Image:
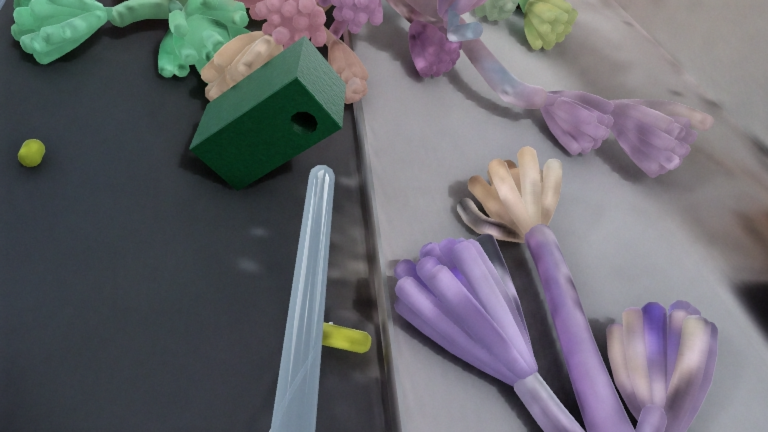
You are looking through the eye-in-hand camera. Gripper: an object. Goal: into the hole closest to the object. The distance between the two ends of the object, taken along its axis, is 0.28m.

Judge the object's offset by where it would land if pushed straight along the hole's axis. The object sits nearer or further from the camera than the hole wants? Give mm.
Further, 1.4 mm.
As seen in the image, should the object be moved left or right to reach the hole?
Left
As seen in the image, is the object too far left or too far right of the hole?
Too far right
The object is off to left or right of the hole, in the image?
Right
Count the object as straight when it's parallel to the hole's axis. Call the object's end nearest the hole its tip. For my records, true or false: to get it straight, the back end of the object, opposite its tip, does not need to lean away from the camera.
False
